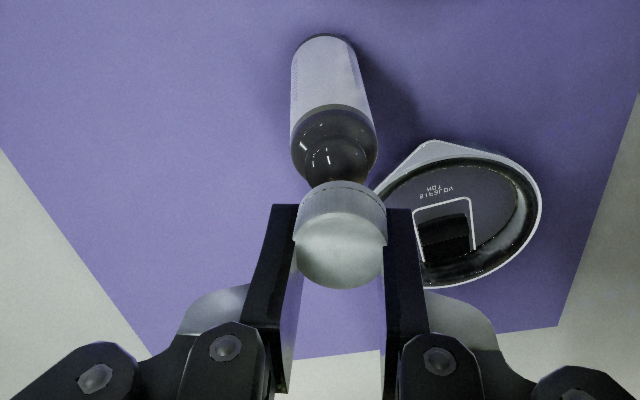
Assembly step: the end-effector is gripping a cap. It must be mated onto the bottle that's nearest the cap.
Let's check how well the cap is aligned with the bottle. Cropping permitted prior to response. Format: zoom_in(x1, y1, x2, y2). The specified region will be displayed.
zoom_in(250, 130, 420, 300)
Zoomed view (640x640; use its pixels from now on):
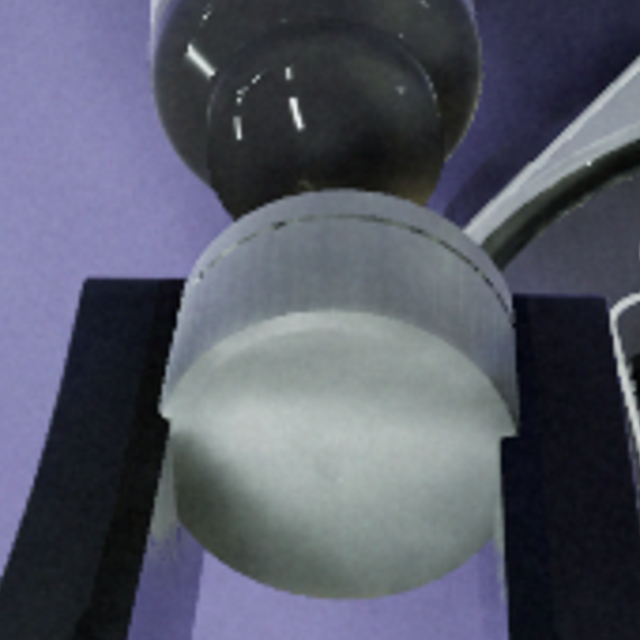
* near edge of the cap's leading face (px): [331, 186]
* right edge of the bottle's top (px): [446, 146]
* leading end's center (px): [346, 336]
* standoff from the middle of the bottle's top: 12.7 mm
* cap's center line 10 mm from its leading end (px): [339, 429]
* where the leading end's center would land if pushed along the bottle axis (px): [331, 213]
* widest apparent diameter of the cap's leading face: 339 px
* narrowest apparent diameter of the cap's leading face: 283 px
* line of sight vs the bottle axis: 36.8 degrees

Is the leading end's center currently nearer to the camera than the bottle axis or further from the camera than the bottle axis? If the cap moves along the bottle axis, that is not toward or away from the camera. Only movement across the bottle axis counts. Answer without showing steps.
further

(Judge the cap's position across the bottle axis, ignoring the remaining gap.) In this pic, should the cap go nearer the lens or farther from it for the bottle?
Nearer
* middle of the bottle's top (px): [327, 161]
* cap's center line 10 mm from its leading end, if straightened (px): [359, 450]
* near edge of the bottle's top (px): [315, 62]

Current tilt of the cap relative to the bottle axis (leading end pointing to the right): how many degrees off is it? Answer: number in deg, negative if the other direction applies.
6.1

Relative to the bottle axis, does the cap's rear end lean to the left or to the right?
left

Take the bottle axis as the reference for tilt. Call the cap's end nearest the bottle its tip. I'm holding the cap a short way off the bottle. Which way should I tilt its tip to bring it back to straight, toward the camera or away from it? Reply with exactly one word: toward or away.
toward
